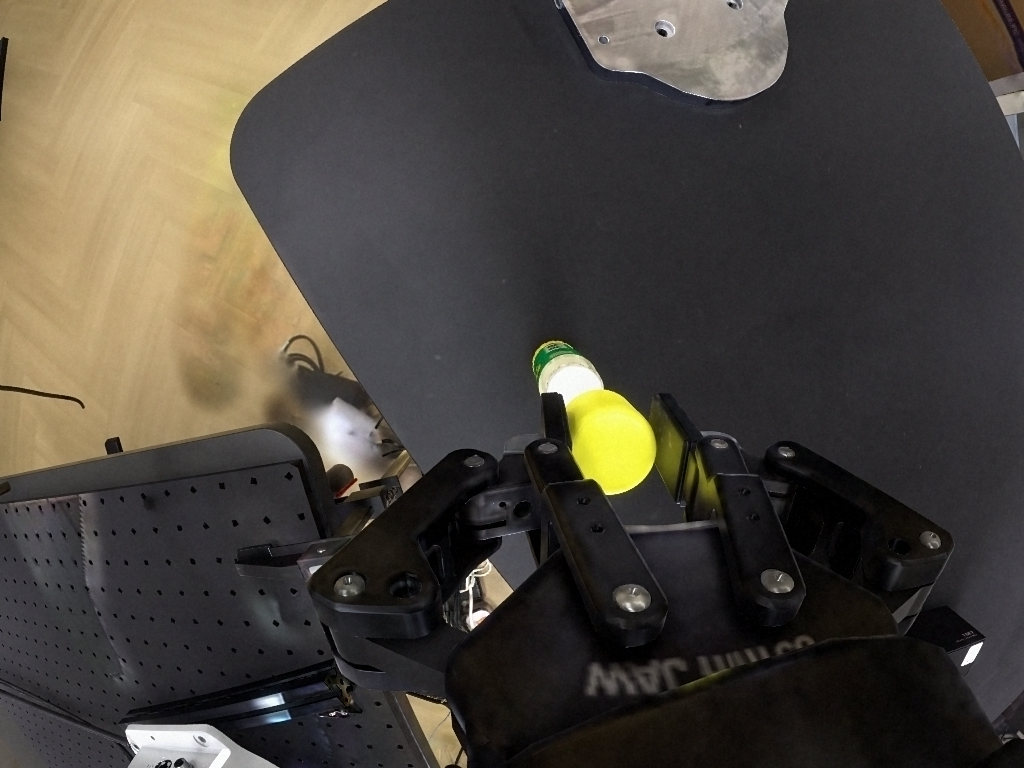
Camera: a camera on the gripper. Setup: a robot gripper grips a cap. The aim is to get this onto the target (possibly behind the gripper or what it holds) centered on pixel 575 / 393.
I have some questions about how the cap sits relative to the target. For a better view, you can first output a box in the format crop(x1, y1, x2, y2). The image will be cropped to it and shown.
crop(480, 320, 670, 510)
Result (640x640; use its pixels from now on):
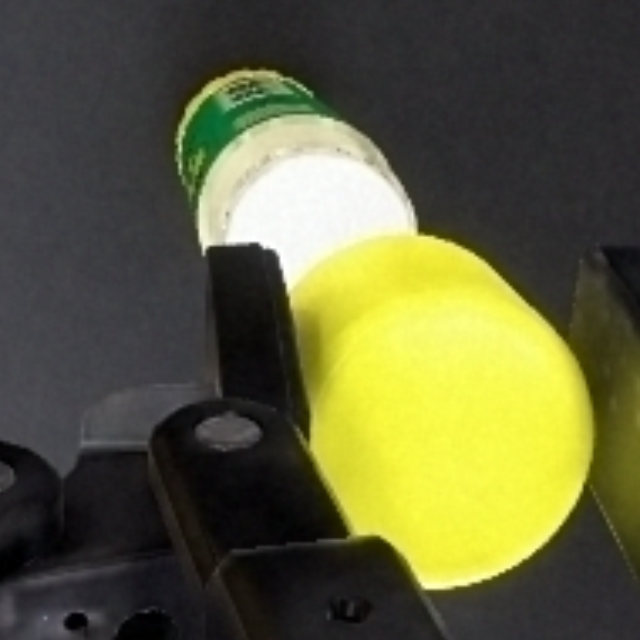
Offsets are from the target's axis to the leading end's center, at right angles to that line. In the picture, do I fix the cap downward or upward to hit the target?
Fix it upward in the picture.
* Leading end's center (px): [397, 367]
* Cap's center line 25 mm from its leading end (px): [438, 434]
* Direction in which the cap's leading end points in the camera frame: [0.01, -0.17, 0.98]
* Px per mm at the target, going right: 7.7
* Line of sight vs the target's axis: 13°
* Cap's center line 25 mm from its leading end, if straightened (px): [439, 431]
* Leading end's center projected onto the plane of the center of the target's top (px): [360, 309]
